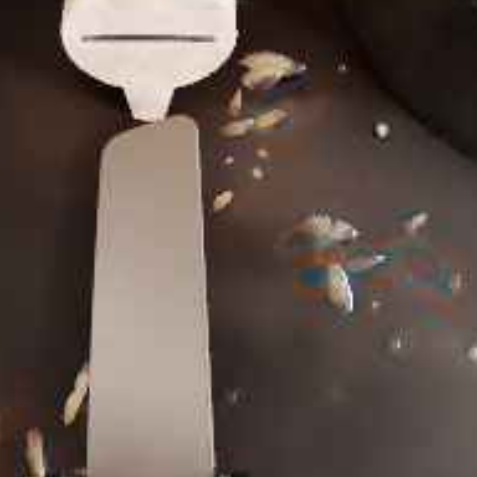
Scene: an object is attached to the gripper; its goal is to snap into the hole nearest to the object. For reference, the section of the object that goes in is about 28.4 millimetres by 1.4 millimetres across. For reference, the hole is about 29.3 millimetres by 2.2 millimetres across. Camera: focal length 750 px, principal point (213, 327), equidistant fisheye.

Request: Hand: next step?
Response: Tilt the object's tail end 7° away from the camera, pivoting on its leading end. Roll it 26° clockwise, as seen from its tail end. Move the object 1 mm left and 18 mm towards the camera. Then push it straight in.
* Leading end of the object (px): (148, 124)
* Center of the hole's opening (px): (148, 38)
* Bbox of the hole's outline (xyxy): [92, 35, 204, 41]
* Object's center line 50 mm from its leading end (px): (147, 283)
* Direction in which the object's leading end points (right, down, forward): [-0.04, -0.89, 0.45]
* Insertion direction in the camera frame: [-0.03, -0.94, 0.34]
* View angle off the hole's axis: 48°
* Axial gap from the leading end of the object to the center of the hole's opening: 16 mm
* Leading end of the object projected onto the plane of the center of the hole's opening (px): (149, 80)
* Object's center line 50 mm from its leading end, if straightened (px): (146, 295)
